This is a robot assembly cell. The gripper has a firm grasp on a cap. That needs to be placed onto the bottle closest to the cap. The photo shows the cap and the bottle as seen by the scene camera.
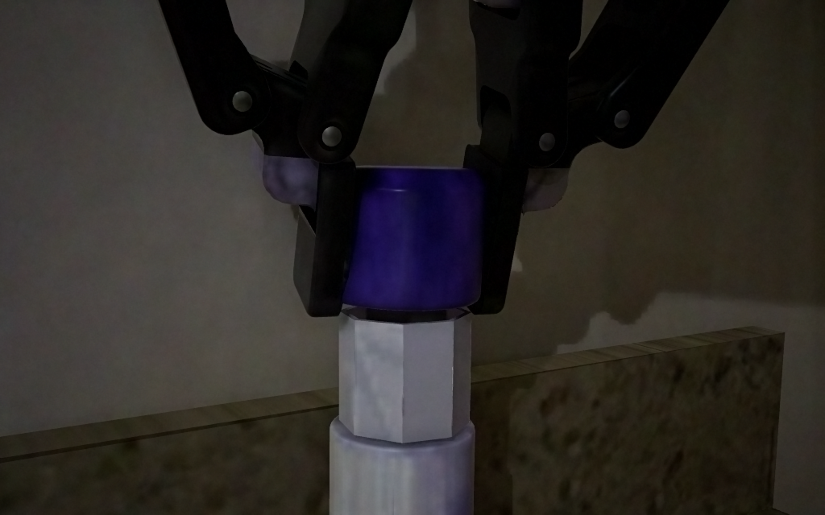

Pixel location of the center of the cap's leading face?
(403, 299)
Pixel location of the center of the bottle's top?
(404, 311)
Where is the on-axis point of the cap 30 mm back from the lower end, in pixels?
(406, 172)
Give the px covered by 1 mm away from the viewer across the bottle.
0.8
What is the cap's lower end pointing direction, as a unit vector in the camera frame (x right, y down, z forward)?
[-0.02, 0.99, 0.11]
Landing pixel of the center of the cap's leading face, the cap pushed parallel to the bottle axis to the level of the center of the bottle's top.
(403, 311)
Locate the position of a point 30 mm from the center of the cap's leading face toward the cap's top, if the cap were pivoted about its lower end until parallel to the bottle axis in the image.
(404, 172)
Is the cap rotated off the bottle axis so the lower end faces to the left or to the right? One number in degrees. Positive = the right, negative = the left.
-1
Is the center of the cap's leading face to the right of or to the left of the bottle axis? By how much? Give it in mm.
Left, 0.2 mm
